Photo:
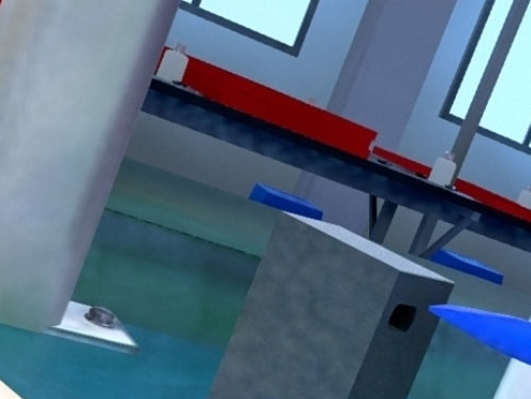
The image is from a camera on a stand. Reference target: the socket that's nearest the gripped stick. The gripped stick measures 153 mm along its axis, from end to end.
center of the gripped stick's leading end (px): x=437, y=306
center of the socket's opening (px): x=402, y=318
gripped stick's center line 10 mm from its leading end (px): x=476, y=322
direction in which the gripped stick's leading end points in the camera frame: [-0.76, -0.31, 0.57]
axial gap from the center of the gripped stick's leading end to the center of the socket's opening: 8 mm
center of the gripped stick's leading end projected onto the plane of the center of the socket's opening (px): x=408, y=291
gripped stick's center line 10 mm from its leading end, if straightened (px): x=474, y=325
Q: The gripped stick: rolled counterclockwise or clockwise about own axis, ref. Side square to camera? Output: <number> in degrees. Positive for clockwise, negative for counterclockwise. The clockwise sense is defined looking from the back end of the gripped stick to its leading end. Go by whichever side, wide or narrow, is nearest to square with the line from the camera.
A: -14
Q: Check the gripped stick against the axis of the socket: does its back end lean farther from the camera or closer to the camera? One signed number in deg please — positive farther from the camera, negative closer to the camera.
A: 2
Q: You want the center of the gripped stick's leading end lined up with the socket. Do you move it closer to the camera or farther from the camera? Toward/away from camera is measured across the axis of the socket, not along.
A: farther
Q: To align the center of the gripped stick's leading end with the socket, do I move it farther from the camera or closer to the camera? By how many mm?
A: 3 mm farther
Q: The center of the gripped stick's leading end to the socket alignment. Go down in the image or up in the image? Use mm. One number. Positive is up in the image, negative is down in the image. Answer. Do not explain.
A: -6
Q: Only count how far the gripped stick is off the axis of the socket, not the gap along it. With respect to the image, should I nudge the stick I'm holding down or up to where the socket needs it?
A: down
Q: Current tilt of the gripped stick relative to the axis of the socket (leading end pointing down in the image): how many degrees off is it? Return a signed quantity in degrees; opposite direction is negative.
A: 5
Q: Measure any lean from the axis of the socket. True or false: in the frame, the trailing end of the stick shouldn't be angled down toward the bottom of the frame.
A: False
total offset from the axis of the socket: 6 mm
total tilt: 5°
